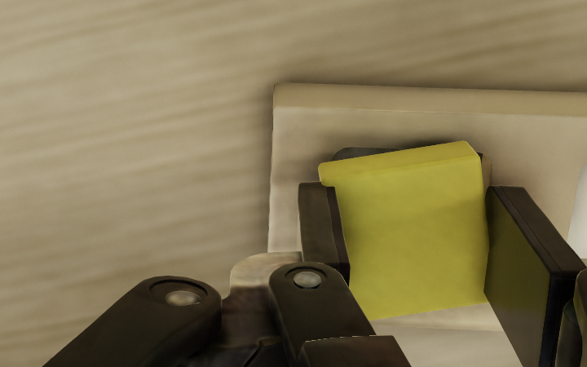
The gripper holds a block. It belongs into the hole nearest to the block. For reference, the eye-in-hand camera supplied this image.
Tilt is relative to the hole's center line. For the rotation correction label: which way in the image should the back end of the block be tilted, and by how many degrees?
Left, 4°
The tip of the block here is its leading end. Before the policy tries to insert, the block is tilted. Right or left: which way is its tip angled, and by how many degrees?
Left, 4 degrees
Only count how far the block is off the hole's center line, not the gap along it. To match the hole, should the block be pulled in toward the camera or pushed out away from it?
Pushed out
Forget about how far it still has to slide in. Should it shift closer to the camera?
No
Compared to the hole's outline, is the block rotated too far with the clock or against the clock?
against
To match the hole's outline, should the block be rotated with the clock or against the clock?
with
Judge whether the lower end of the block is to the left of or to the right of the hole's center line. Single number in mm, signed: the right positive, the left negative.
-0.5
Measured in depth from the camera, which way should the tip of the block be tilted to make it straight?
Toward the camera
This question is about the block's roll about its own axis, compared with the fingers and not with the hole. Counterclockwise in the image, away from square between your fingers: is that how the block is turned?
Yes
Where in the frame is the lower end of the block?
(401, 221)
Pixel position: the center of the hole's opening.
(404, 225)
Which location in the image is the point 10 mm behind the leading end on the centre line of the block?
(410, 241)
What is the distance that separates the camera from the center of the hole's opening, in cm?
18.8 cm
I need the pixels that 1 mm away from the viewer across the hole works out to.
4.0
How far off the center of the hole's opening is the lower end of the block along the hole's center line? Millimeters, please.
6.0 mm
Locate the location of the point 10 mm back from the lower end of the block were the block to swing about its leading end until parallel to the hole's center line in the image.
(407, 248)
